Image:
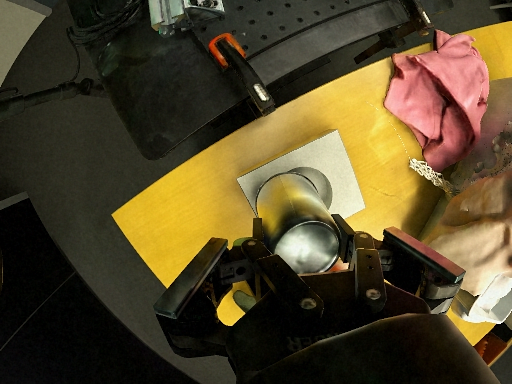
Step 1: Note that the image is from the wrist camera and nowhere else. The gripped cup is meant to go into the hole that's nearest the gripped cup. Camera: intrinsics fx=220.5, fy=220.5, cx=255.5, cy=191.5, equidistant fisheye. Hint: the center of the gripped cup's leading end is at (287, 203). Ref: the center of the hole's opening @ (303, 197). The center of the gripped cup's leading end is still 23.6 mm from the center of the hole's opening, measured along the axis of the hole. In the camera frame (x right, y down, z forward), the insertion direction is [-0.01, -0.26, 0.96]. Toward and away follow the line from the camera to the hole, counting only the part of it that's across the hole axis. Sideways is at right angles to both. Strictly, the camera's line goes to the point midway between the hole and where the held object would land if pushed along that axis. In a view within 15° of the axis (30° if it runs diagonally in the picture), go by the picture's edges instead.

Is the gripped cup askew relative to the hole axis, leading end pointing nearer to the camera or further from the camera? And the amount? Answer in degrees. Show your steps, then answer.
Leading end at (287, 203)
50 mm back along its center line: (296, 224)
If it were straight, that would be at (296, 223)
The difference has a component of 1.3 px further from the camera
At about 1.13 px/mm, that's 1.3 / 1.13 = 1.2 mm
Its tail end leans asin(1.2 / 50) = 1° that way, so its leading end points nearer to the camera
So: nearer, 1 degree

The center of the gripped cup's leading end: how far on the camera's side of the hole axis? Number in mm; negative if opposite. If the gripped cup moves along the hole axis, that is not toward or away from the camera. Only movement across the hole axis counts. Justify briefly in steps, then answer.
Leading end at (287, 203), hole at (303, 197)
Gap along the axis ≈ 23.6 mm
Pushed straight in, it lands at (284, 196)
Its miss has a component of 10.4 px nearer to the camera
Scale that way ≈ 0.85 px/mm
Offset = 10.4 / 0.85 = 12.2 mm
So: 12.2
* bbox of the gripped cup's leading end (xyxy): [255, 171, 318, 232]
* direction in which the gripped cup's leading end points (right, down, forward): [0.00, -0.29, 0.96]
